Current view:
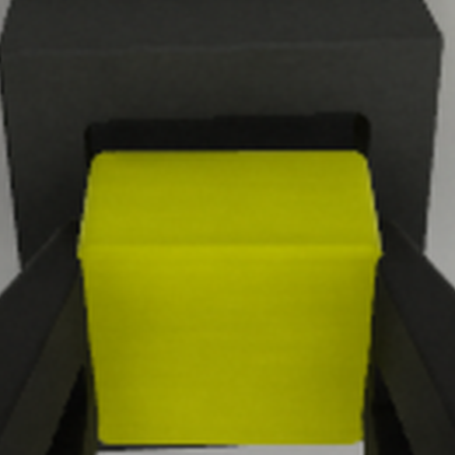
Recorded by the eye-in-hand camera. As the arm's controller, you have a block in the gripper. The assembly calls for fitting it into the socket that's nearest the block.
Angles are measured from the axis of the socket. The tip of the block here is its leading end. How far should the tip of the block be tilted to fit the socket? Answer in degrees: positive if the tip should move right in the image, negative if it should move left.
-3.7°
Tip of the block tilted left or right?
Right
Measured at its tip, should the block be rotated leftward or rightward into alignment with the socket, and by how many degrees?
Leftward, 3.7°
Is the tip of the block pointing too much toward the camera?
Yes
